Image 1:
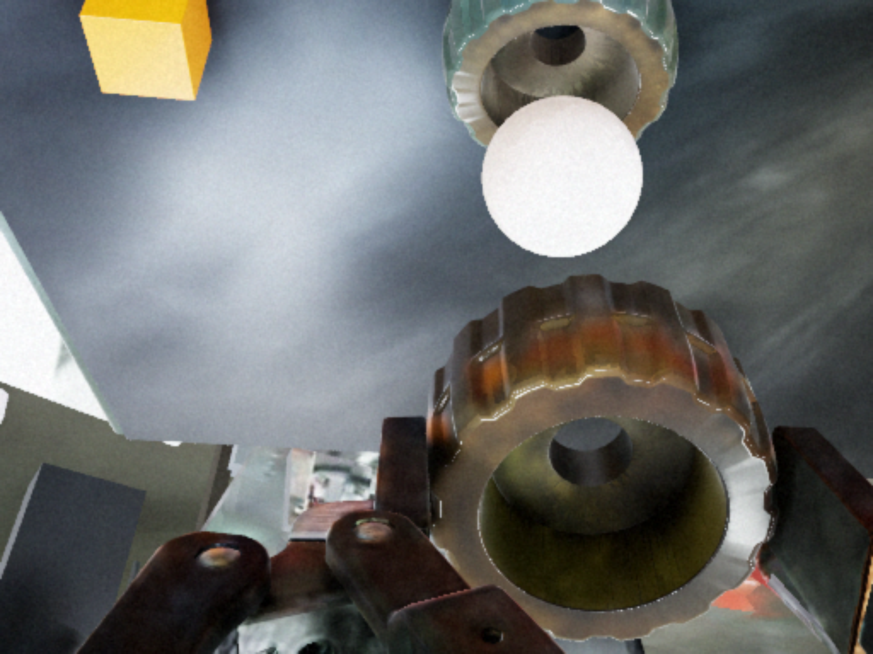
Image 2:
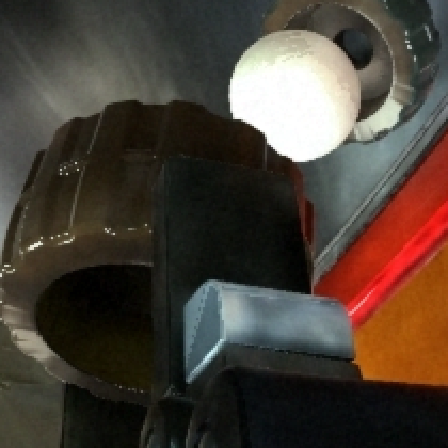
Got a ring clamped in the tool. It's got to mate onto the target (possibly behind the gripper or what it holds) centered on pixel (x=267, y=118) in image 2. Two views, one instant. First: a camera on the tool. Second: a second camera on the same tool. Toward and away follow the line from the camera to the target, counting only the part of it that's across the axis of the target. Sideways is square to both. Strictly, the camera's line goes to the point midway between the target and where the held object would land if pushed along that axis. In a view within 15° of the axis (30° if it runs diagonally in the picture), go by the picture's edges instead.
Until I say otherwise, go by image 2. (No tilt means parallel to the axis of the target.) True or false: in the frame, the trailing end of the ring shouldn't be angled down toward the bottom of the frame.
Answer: True
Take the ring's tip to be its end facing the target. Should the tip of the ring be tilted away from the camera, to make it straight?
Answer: No
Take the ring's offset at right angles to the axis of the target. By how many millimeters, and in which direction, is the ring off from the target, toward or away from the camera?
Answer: 4 mm away from the camera
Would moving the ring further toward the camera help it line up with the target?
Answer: Yes
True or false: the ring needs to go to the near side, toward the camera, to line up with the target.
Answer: True
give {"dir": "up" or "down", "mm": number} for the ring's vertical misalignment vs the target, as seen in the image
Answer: {"dir": "down", "mm": 2}
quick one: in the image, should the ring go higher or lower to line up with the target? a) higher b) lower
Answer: a
